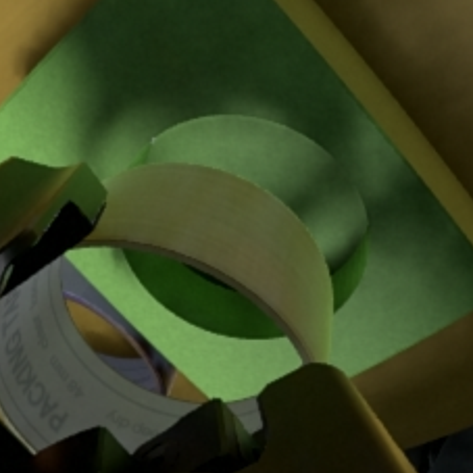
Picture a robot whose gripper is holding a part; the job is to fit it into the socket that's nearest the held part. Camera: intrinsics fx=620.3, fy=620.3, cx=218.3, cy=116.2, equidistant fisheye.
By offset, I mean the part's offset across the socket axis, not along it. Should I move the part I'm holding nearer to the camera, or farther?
I should move it nearer.
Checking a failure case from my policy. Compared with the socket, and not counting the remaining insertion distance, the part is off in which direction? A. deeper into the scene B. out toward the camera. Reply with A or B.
A
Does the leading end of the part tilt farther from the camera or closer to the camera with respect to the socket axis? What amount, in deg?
Farther, 5°
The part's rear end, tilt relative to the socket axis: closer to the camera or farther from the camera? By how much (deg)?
Closer, 5°
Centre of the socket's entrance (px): [238, 238]
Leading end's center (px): [186, 298]
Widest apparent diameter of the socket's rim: 258 px
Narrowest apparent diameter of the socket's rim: 218 px
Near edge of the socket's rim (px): [287, 127]
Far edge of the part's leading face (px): [144, 393]
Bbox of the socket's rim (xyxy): [116, 115, 369, 339]
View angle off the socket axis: 33°
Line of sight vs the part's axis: 34°
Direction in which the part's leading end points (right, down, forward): [0.19, -0.25, 0.95]
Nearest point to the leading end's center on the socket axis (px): [214, 294]
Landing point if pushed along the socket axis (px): [213, 242]
